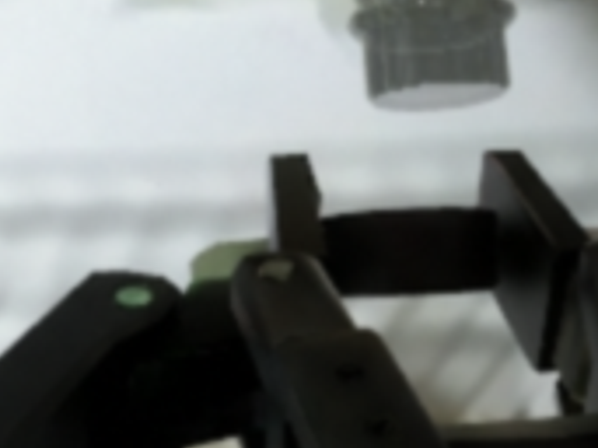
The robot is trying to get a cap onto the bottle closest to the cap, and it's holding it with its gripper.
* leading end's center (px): [406, 217]
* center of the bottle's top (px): [438, 98]
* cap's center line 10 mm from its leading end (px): [408, 278]
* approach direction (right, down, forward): [-0.02, -0.97, 0.25]
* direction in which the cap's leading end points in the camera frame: [-0.01, -0.97, 0.25]
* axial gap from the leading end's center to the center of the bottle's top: 19.8 mm
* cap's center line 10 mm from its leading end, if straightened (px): [408, 278]
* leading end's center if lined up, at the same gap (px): [445, 215]

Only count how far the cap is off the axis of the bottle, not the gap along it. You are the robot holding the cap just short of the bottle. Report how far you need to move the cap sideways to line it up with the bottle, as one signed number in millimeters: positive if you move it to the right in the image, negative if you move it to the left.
+6.6 mm

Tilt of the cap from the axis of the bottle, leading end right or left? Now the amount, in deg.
0.6° right

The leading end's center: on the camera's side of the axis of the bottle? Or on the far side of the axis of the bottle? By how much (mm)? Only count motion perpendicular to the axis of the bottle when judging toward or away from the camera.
Hard to tell from this view: probably between 5.0 mm to the camera's side and 7.0 mm to the far side. I'd look again from closer, or from another side.
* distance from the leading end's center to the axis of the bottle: 6.8 mm
